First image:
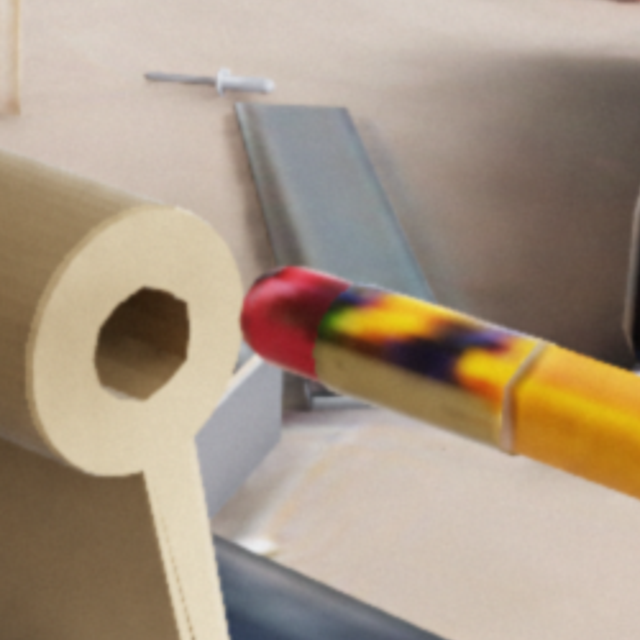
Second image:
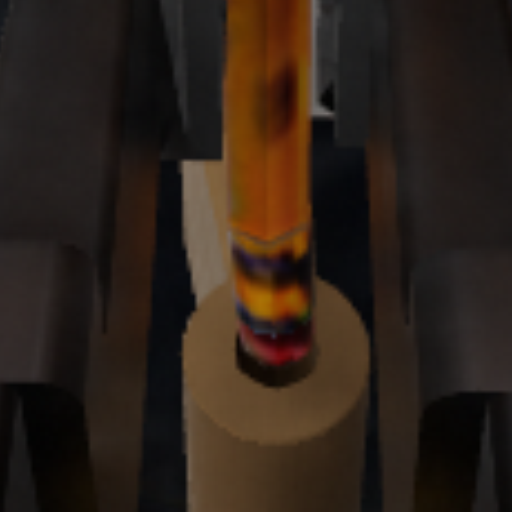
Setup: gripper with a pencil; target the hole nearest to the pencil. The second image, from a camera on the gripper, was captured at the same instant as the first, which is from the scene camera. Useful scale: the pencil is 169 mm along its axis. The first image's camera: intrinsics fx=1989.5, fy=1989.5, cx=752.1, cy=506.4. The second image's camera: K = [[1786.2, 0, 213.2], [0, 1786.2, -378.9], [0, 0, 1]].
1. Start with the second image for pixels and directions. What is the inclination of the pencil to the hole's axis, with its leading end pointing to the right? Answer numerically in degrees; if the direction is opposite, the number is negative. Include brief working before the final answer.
Leading end at (276, 342)
30 mm back along its center line: (271, 163)
If it were straight, that would be at (279, 165)
The difference has a component of 7.5 px to the left
At about 10.66 px/mm, that's 7.5 / 10.66 = 0.7 mm
Its rear end leans asin(0.7 / 30) = 1° that way, so its leading end points to the right
Answer: 1

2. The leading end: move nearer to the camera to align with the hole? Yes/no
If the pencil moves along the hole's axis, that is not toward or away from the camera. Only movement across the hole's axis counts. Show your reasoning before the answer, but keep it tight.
The second image: leading end at (276, 342), hole at (276, 350)
The first image: leading end at (268, 308), hole at (144, 344)
Let g be the gap along the axis, d the offset away from the second image's camera, and s the offset to the right in the second image
s ≈ 0.0 mm
In the second image it looks 0.8 mm out along the axis: 0.51 g + 0.86 d = 0.8
In the first image it looks 6.8 mm out along the axis: 0.73 g + 0.33 d - 0.6 s = 6.8
Solving: g = 12.2 mm, d = -6.3 mm
Answer: no
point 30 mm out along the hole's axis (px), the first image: (460, 467)
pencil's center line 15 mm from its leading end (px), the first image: (437, 368)
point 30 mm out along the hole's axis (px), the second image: (278, 186)
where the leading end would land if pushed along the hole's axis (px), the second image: (275, 404)
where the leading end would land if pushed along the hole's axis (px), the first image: (144, 263)
